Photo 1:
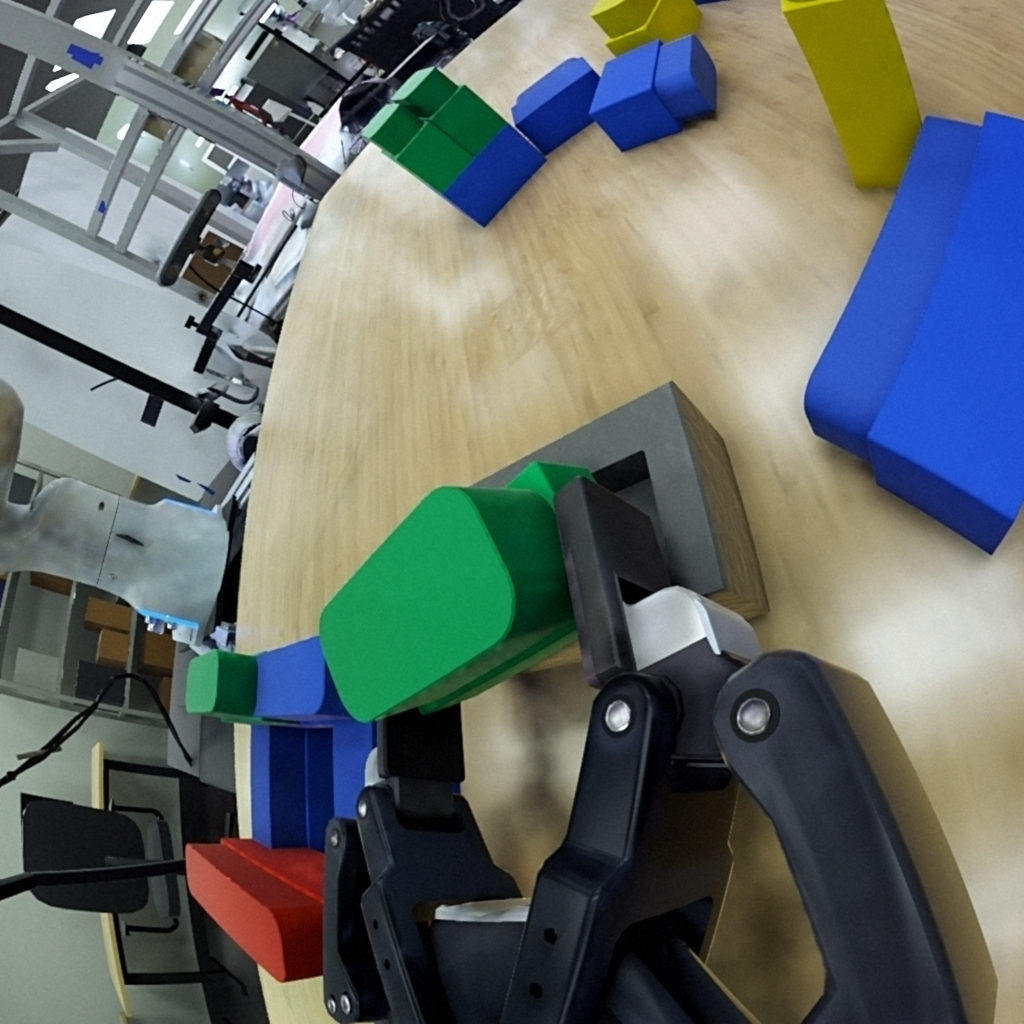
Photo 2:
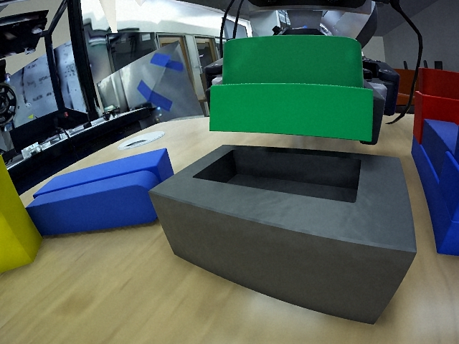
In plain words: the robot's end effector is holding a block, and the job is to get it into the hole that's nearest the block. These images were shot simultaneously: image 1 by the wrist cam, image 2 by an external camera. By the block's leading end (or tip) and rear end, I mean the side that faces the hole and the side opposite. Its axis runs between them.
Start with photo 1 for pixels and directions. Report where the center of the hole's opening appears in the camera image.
(549, 550)
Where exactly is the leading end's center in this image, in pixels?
(523, 596)
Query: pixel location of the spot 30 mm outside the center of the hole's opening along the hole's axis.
(466, 518)
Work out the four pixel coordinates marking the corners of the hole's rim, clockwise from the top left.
(462, 532), (644, 448), (670, 573), (467, 634)
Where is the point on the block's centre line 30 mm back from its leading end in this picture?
(430, 615)
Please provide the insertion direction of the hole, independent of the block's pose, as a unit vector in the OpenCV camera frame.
[0.67, 0.29, 0.69]
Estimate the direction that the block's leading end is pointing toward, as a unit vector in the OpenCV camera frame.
[0.64, -0.01, 0.77]
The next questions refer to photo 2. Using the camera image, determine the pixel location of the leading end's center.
(291, 134)
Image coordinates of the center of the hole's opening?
(277, 168)
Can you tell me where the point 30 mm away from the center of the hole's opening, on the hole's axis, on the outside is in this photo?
(268, 92)
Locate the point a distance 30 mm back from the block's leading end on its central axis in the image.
(292, 66)
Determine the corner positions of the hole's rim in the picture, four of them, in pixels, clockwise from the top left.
(191, 177), (232, 149), (361, 159), (355, 203)
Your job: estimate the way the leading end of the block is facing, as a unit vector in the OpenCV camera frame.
[-0.03, 0.98, 0.19]
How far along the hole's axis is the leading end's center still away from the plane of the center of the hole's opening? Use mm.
9.9 mm
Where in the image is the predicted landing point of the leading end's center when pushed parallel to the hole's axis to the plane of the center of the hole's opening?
(292, 155)
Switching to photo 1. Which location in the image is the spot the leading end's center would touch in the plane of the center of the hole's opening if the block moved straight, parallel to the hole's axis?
(549, 602)
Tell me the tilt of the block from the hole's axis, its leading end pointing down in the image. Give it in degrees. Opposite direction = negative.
-16
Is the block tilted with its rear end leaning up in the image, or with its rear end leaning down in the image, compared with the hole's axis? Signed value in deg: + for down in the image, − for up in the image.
16
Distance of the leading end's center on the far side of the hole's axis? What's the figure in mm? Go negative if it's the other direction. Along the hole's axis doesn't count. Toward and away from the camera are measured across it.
-5.5
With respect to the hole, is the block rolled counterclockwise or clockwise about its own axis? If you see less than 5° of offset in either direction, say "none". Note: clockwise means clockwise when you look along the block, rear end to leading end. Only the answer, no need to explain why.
counterclockwise
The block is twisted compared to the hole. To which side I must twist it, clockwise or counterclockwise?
Clockwise
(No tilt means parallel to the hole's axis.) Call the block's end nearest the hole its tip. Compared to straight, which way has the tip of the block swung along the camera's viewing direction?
Away from the camera
